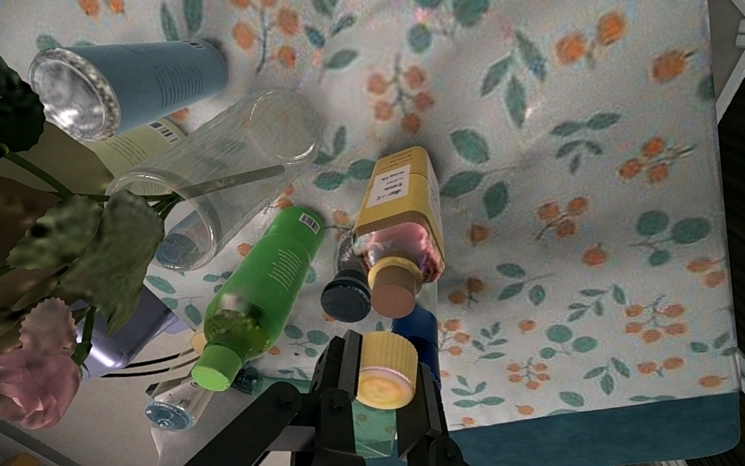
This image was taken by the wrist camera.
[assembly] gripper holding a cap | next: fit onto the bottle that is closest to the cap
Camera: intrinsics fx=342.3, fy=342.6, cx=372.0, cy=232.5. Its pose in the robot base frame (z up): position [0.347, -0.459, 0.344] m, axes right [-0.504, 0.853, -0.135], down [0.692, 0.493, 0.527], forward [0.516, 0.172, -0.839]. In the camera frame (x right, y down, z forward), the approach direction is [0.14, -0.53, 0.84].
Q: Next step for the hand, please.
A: Shift the cap 3.3 mm away from the viewer. Then guide it straight on.
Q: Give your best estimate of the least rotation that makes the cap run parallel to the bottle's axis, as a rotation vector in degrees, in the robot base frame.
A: [-1, -1, 0]
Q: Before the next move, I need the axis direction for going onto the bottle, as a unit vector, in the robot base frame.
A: [0.00, 0.00, -1.00]
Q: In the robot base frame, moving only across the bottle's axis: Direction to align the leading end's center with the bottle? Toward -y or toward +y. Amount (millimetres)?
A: 1.9 mm +y
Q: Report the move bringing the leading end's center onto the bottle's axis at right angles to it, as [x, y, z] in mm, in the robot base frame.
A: [2.7, 1.9, 0.0]
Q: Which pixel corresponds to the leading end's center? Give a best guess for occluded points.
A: [385, 353]
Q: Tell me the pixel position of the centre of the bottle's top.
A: [392, 302]
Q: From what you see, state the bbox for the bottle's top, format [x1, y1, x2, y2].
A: [370, 284, 415, 318]
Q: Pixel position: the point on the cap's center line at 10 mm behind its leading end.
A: [382, 371]
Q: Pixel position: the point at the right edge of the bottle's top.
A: [415, 305]
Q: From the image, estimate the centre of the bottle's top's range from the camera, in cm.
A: 20.3 cm
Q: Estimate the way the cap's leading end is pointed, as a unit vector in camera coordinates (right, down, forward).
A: [0.16, -0.53, 0.83]
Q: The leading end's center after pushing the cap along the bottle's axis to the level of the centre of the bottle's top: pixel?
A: [392, 297]
